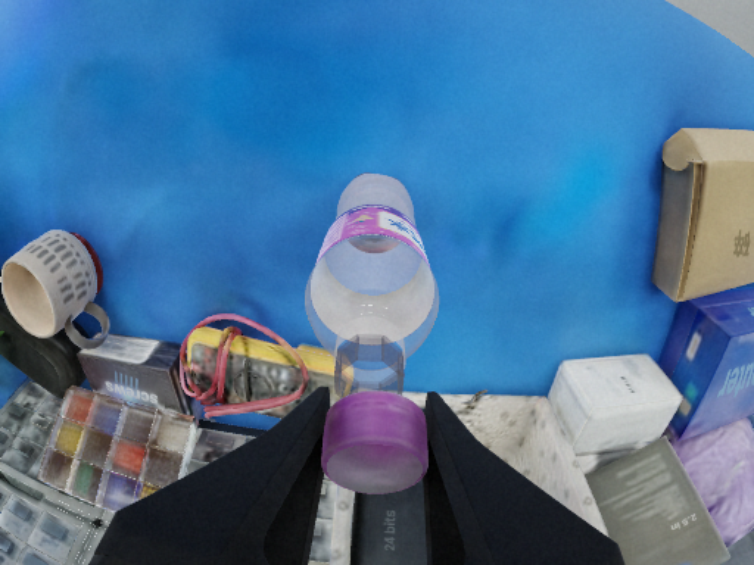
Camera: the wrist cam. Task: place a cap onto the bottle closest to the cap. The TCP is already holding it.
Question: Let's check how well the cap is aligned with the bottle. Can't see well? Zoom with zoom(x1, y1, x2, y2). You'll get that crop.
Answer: zoom(300, 290, 500, 490)
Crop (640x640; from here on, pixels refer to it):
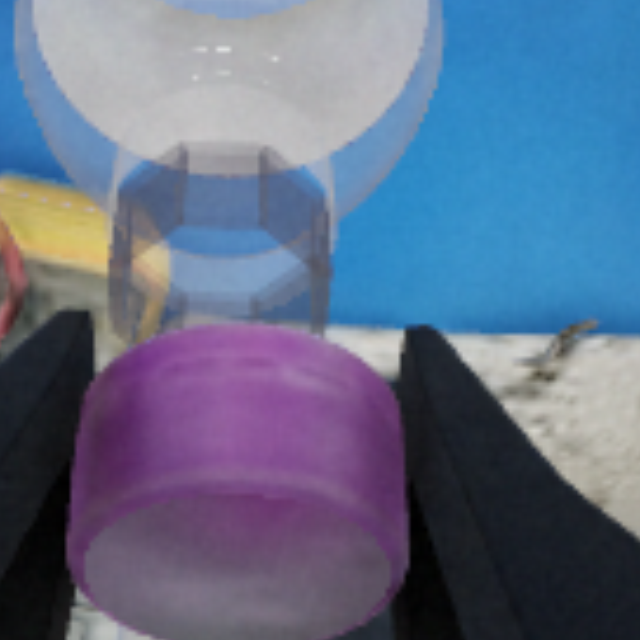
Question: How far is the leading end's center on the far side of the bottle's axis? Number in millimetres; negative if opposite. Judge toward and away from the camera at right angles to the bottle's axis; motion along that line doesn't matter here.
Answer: 0
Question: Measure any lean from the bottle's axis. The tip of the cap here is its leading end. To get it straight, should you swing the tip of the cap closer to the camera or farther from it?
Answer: farther
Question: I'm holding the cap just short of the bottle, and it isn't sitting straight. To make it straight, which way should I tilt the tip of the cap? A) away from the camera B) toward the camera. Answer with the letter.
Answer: A
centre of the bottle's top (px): [218, 303]
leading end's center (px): [240, 429]
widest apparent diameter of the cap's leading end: 321 px
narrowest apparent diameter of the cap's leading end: 198 px
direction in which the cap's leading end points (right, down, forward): [0.02, -0.50, 0.87]
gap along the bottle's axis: 18 mm
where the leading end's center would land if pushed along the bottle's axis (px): [241, 306]
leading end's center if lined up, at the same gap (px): [215, 426]
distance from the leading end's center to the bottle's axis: 2 mm
